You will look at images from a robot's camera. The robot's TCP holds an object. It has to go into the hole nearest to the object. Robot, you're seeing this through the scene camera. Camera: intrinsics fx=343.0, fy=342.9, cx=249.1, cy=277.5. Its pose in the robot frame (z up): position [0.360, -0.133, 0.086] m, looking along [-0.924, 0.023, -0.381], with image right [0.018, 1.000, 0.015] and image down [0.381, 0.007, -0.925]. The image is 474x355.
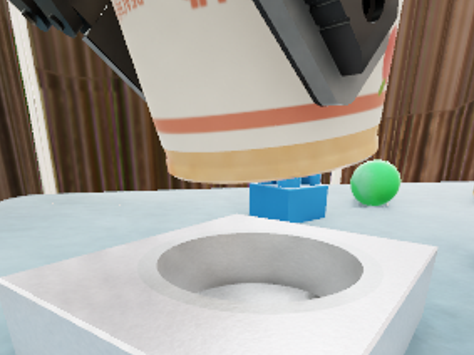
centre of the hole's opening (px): [259, 258]
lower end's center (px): [270, 156]
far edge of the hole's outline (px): [261, 232]
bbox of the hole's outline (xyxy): [156, 232, 363, 302]
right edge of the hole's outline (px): [360, 261]
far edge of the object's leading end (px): [268, 142]
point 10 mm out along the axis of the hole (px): [260, 235]
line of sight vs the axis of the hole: 71 degrees
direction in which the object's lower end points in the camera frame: [0.11, 0.87, 0.48]
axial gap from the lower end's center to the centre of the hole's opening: 40.8 mm
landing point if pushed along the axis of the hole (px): [266, 262]

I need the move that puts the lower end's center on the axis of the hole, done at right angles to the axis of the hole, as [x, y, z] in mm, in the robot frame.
[-5.1, -2.6, 0.0]

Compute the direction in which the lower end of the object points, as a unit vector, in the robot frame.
[-0.12, 0.13, -0.99]

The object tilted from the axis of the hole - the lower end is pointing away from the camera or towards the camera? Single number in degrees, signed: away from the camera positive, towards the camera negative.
7

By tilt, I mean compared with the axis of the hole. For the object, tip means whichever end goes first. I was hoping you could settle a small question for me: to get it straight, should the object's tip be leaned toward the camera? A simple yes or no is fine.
Yes

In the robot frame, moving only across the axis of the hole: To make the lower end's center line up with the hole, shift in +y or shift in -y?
-y

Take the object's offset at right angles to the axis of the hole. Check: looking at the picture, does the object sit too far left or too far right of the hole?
Too far right

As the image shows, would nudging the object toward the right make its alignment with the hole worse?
Yes

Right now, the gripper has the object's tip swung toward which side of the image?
Right

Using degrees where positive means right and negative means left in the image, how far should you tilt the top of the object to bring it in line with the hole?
7°

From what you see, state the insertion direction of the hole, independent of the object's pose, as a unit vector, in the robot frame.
[0.00, 0.00, -1.00]
